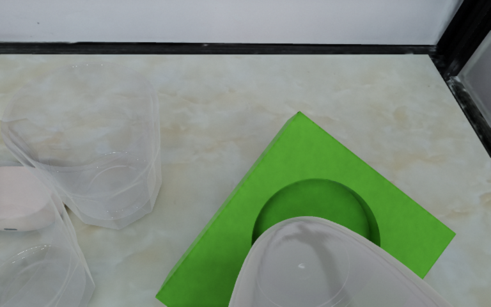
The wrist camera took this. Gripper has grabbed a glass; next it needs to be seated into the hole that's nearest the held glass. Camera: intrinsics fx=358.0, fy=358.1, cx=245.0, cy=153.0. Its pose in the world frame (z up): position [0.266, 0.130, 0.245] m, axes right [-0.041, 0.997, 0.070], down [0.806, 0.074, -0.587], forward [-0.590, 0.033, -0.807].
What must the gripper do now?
Tilt the glass's rear end 16 deg toward the top of the picture, pivoting on its leading end. Shift the glass 8 mm to the right and 8 mm toward the top of the picture. Then push it straight in.
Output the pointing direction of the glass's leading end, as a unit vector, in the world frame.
[-0.78, -0.04, -0.63]
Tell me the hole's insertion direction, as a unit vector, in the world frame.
[-0.57, 0.00, -0.82]
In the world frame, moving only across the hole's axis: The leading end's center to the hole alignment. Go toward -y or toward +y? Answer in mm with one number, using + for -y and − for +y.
-7
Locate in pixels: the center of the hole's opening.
[316, 243]
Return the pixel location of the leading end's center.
[302, 268]
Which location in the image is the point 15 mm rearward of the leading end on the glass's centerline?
[310, 290]
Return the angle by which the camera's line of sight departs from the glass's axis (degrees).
35
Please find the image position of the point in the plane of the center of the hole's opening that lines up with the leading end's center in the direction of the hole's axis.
[298, 262]
